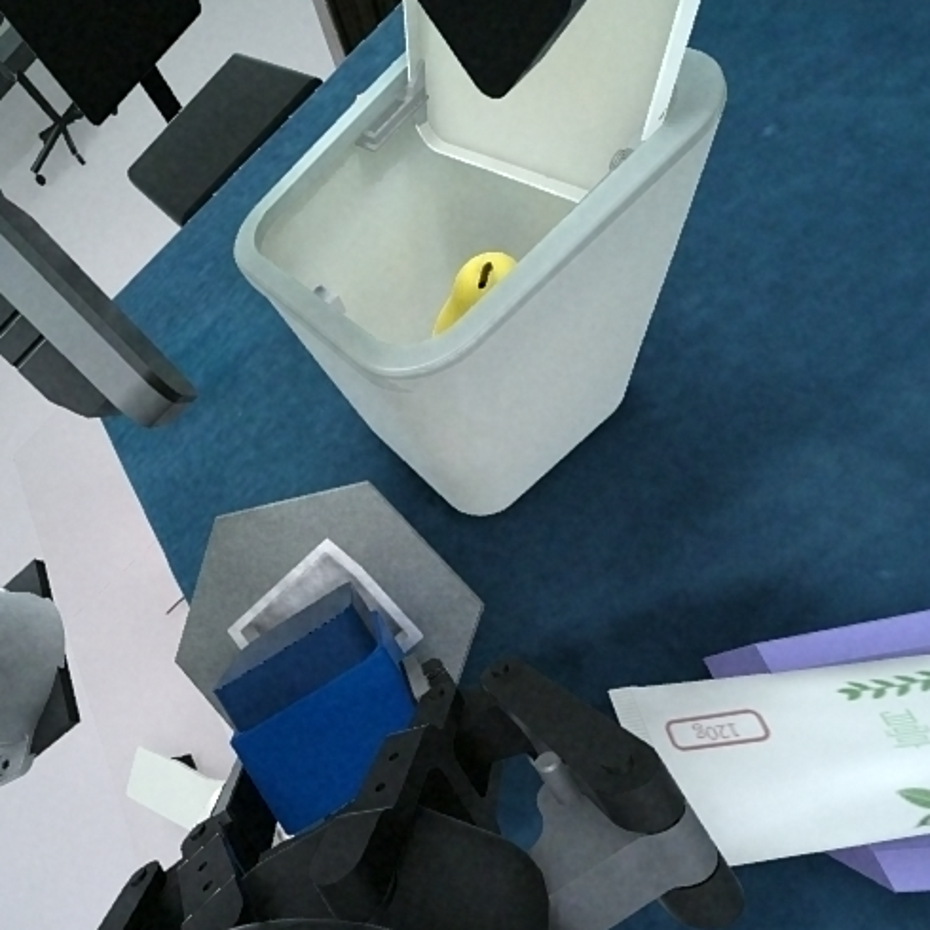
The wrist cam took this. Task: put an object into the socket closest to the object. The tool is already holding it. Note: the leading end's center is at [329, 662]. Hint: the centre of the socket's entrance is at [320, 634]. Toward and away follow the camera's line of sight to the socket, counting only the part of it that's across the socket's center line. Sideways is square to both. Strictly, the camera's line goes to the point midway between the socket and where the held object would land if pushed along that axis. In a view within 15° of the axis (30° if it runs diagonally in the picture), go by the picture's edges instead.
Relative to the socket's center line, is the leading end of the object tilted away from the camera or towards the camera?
away
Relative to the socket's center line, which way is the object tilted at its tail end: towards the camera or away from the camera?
towards
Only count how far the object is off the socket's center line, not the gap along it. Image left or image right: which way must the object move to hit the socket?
Image left
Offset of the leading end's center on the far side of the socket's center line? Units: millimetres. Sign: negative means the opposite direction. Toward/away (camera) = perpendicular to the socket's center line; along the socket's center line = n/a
+5
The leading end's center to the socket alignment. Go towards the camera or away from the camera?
towards
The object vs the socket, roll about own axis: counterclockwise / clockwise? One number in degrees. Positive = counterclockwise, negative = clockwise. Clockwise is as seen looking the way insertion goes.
-10
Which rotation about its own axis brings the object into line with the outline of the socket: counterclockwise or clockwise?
counterclockwise
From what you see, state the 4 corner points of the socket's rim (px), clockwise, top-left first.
[236, 633], [329, 548], [409, 635], [311, 720]
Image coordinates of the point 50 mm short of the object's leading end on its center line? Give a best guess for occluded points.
[323, 707]
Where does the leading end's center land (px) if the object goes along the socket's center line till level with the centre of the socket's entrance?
[333, 651]
